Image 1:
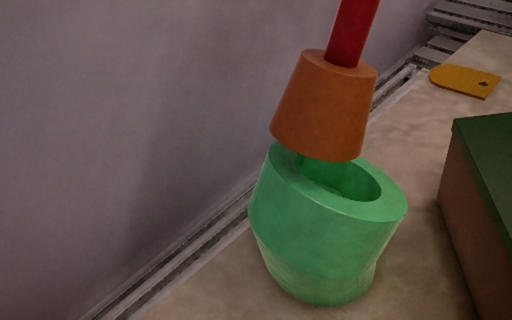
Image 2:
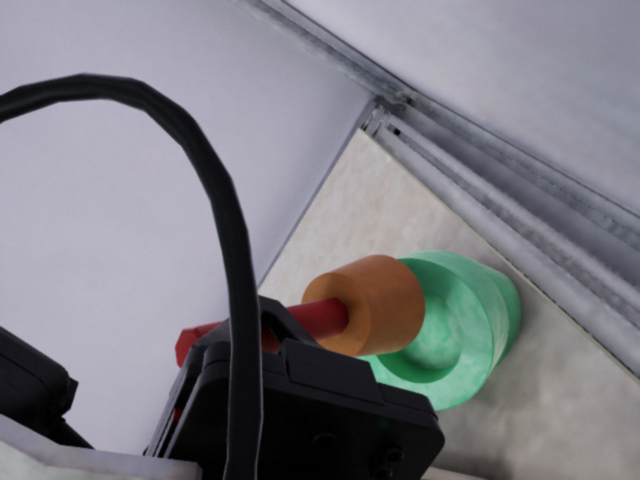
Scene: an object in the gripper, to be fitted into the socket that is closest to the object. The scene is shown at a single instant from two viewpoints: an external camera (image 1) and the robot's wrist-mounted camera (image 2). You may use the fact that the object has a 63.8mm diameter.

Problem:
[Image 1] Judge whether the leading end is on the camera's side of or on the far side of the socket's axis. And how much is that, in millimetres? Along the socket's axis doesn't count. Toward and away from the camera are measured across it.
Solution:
Camera's side, 15.8 mm
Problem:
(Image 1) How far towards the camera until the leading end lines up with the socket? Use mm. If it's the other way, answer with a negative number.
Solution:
-15.8
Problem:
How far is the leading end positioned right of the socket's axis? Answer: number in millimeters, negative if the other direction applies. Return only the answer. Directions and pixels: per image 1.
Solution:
-25.1
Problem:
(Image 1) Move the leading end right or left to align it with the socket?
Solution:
Right
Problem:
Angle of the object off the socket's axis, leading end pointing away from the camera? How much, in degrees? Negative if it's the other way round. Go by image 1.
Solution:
5
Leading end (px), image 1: (314, 136)
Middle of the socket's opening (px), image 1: (337, 173)
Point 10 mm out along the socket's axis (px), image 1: (343, 161)
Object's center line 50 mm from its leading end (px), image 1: (338, 65)
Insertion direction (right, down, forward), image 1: [-0.31, 0.84, 0.44]
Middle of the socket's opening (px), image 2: (412, 335)
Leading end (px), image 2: (379, 303)
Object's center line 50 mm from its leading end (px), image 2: (335, 315)
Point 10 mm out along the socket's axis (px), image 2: (407, 339)
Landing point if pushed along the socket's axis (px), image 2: (394, 295)
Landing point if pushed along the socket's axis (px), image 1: (301, 167)
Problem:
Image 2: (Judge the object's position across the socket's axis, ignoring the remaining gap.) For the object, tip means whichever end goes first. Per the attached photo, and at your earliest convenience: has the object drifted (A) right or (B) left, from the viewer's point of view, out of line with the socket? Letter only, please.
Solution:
B
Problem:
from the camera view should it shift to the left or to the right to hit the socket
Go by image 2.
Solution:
to the right
